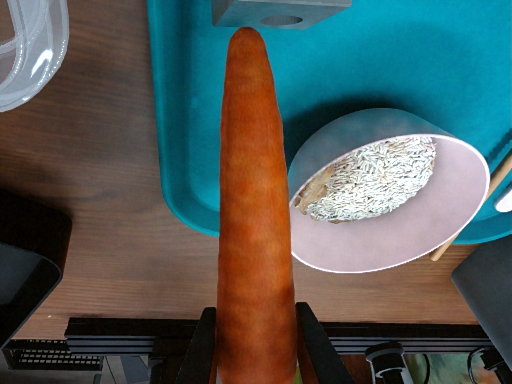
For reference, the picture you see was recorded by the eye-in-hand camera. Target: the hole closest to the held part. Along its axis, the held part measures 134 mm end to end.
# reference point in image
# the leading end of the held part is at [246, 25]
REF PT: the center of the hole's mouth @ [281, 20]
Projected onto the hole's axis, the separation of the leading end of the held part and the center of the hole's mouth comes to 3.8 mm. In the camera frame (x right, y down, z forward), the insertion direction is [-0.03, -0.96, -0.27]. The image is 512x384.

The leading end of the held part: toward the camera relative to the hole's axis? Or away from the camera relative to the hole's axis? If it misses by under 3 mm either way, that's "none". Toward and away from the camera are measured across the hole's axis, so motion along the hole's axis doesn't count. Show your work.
Leading end at [246, 25], hole at [281, 20]
Gap along the axis ≈ 3.8 mm
Pushed straight in, it lands at [245, 10]
Its miss has a component of 11.9 px toward the camera
Scale that way ≈ 0.88 px/mm
Offset = 11.9 / 0.88 = 13.5 mm
Final answer: toward
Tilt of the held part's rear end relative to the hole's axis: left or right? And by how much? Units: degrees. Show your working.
Leading end at [246, 25]
50 mm back along its center line: [251, 199]
If it were straight, that would be at [252, 199]
The difference has a component of 0.6 px left
At about 3.15 px/mm, that's 0.6 / 3.15 = 0.2 mm
Its rear end leans asin(0.2 / 50) = 0° that way
Final answer: 0 degrees
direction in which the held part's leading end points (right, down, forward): [-0.03, -0.96, -0.27]
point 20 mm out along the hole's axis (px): [281, 88]
